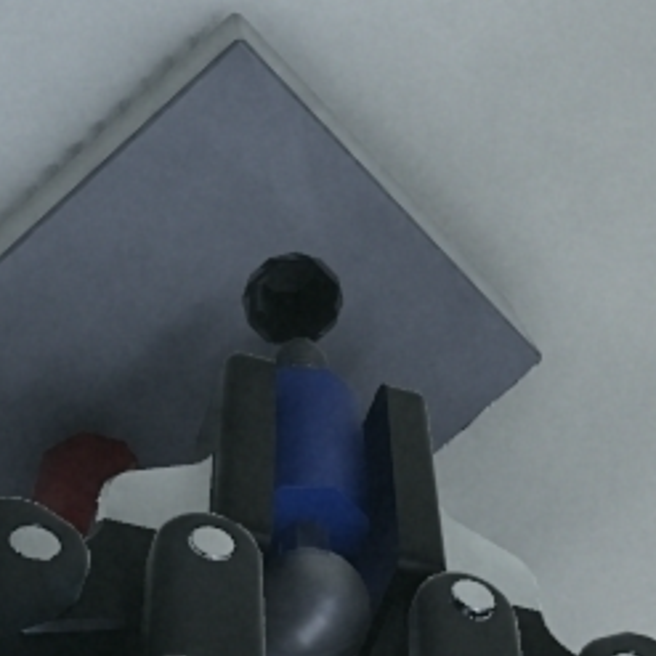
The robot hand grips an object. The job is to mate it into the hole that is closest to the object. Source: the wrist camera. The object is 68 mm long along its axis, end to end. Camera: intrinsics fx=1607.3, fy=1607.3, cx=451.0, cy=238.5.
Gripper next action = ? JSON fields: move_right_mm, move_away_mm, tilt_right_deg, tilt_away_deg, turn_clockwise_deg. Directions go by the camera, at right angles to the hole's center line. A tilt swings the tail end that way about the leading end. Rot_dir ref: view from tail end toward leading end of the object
{"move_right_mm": 0.3, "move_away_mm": -5.8, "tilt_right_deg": 4, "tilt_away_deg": -11, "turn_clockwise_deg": 0}
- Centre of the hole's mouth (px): [293, 300]
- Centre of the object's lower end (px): [299, 350]
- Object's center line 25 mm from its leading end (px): [302, 444]
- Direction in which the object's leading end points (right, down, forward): [-0.10, -0.45, 0.89]
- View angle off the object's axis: 31°
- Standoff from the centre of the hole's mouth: 6.7 mm
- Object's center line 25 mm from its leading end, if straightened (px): [310, 412]
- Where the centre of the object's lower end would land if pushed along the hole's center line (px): [297, 336]
